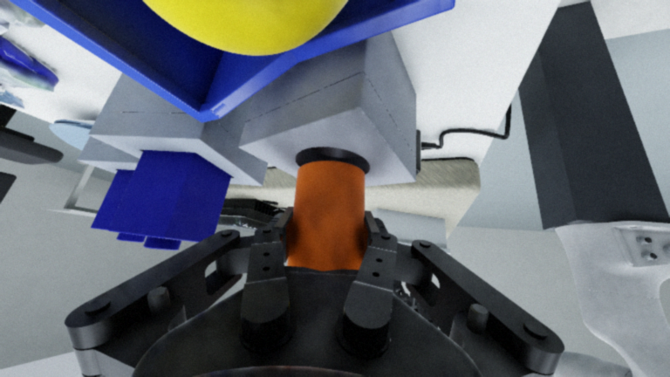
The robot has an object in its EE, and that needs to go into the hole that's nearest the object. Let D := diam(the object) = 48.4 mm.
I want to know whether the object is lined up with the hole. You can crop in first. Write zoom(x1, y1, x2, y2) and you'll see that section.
zoom(240, 80, 440, 280)
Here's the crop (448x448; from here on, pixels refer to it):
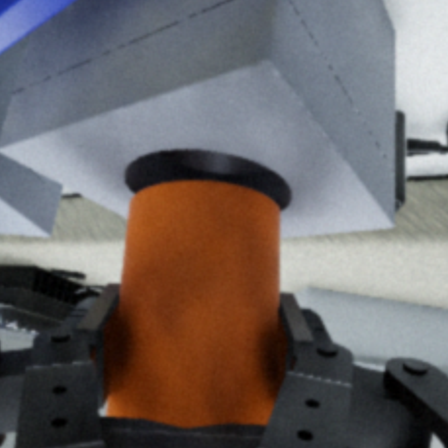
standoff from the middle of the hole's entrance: 4.7 mm
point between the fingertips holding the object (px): (198, 321)
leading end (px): (205, 211)
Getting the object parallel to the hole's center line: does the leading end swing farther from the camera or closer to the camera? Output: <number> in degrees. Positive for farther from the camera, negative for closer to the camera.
1
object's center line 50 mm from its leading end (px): (195, 371)
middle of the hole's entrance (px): (207, 191)
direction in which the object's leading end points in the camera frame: [0.05, -0.95, 0.30]
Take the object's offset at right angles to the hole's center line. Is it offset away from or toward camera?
Away
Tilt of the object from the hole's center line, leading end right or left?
left
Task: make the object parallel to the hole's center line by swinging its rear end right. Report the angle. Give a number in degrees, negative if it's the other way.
-4
